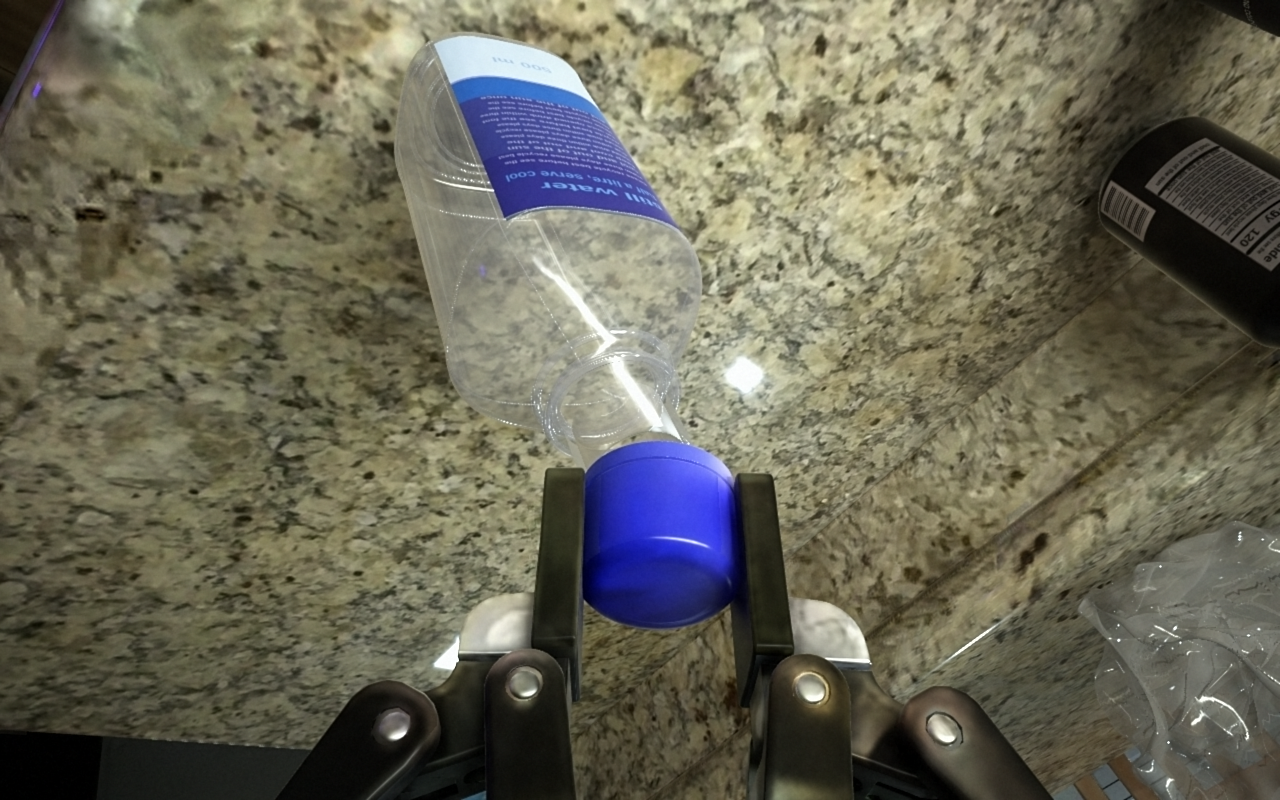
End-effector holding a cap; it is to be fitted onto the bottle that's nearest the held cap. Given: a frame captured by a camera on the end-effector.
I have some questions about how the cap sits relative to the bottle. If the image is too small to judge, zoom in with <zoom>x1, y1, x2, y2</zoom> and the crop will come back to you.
<zoom>480, 260, 870, 650</zoom>
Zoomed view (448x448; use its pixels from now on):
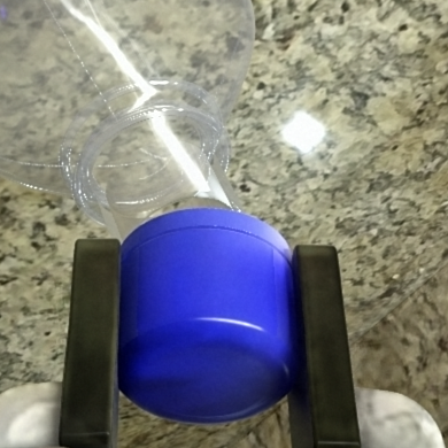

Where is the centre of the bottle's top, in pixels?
[183, 239]

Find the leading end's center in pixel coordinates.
[204, 266]

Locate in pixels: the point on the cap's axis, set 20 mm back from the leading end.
[205, 365]

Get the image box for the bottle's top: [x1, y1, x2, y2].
[120, 190, 245, 284]

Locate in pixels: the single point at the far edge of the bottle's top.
[200, 276]

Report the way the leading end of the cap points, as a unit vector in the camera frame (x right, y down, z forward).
[0.01, -0.71, 0.71]

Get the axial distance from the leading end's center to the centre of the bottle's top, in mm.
12.7 mm

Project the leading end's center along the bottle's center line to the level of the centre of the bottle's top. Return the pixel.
[180, 215]

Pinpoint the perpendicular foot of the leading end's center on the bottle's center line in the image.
[206, 290]

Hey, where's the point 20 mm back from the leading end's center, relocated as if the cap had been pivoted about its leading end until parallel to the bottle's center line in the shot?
[245, 358]

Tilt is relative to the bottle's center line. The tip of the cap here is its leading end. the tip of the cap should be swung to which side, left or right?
left

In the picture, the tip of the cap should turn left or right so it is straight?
left

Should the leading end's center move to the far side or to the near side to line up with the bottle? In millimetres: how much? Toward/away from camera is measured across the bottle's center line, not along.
Far side, 6.9 mm

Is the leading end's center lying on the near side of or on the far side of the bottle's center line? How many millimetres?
Near side, 6.9 mm
